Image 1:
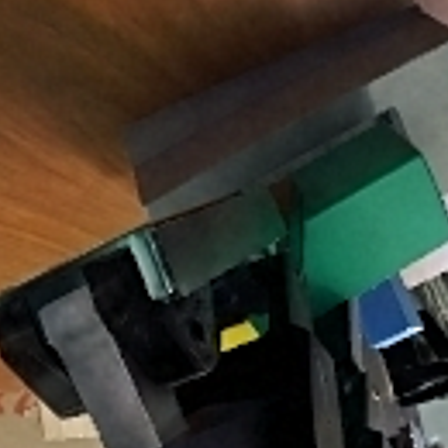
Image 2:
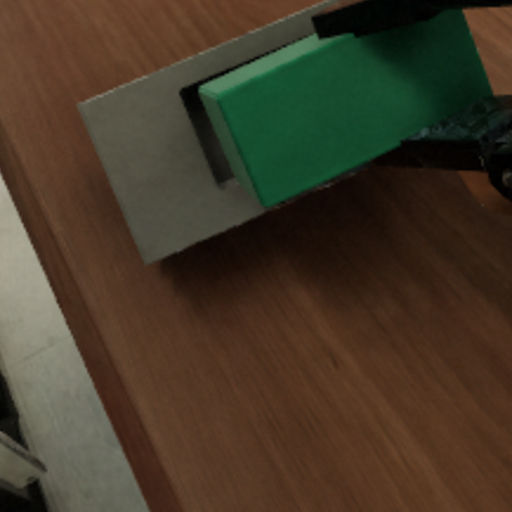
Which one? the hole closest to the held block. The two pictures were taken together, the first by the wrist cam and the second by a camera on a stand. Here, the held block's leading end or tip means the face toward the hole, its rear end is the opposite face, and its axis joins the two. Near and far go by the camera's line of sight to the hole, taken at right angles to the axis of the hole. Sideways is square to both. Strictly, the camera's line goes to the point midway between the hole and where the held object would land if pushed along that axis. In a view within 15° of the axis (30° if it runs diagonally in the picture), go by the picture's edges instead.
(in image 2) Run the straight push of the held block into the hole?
No. Swing the held block's rear end 4° up in the image, pivoting on its leading end. Shift the held block 2.1 mm down in the image and 3.3 mm towards the camera. Then guide it straight in.
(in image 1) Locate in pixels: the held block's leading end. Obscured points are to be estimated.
[314, 209]
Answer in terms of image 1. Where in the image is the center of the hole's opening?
[321, 196]
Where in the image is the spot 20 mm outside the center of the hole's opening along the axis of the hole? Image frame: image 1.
[343, 228]
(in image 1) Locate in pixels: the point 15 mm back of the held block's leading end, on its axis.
[328, 231]
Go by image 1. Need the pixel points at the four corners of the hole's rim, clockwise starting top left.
[206, 208], [395, 105], [427, 185], [251, 282]
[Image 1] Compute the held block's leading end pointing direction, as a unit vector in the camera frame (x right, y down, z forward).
[-0.26, -0.47, 0.85]
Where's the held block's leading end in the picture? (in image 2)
[317, 89]
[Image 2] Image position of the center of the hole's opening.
[301, 97]
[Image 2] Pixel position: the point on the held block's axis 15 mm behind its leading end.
[337, 93]
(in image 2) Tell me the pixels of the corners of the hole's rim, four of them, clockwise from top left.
[177, 90], [383, 3], [422, 104], [220, 192]
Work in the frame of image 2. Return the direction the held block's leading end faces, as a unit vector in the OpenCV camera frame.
[-0.12, -0.10, 0.99]
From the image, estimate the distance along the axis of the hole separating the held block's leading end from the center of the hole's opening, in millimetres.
3.5
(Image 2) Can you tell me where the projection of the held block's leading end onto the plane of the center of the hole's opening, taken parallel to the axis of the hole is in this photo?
[314, 89]
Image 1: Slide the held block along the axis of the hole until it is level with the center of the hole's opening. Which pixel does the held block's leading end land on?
[310, 204]
